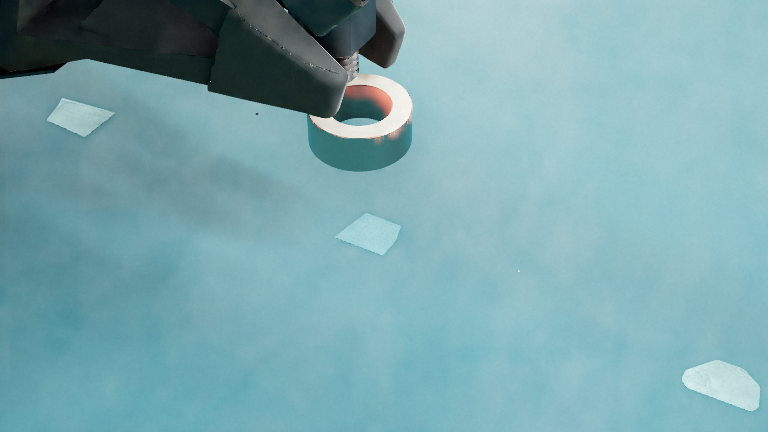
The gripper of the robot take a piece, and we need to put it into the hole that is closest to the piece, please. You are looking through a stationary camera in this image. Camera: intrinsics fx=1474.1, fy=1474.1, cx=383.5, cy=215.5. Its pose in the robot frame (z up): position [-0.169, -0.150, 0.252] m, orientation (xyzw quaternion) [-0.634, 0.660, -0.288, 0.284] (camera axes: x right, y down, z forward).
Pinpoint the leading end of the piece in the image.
(335, 74)
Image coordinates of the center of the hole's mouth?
(359, 105)
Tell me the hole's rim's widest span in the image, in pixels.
65
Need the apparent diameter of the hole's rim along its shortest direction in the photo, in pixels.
40
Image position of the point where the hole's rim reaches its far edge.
(358, 85)
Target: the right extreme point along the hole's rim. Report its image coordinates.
(392, 104)
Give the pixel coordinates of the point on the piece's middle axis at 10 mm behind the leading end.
(334, 39)
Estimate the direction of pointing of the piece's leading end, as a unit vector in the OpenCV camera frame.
[0.00, 0.74, 0.67]
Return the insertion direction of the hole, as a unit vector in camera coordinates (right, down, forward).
[0.01, 0.74, 0.67]
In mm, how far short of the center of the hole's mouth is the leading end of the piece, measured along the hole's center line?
5.3 mm
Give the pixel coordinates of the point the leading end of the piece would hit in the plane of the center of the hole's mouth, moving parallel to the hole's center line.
(336, 92)
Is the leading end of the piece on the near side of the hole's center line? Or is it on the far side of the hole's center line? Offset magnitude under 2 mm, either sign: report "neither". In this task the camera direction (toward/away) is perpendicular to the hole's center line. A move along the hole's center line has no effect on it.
Far side
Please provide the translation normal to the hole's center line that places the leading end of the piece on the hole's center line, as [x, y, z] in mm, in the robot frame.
[-5.3, -5.4, 0.0]
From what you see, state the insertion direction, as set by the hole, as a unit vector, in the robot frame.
[0.00, 0.00, -1.00]
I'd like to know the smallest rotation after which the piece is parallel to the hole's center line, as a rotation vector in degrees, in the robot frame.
[0, 0, 0]
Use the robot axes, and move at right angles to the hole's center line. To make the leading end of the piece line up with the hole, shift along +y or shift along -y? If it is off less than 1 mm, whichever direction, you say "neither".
-y
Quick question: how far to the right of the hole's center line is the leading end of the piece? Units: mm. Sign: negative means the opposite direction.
-5.4
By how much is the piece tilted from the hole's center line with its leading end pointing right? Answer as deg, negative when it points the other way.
0
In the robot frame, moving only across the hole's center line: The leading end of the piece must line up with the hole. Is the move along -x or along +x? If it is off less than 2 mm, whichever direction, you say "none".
-x
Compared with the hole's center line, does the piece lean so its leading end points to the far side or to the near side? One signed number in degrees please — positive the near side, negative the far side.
0
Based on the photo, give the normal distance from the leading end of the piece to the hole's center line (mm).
7.6
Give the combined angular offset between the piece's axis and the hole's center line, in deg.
0
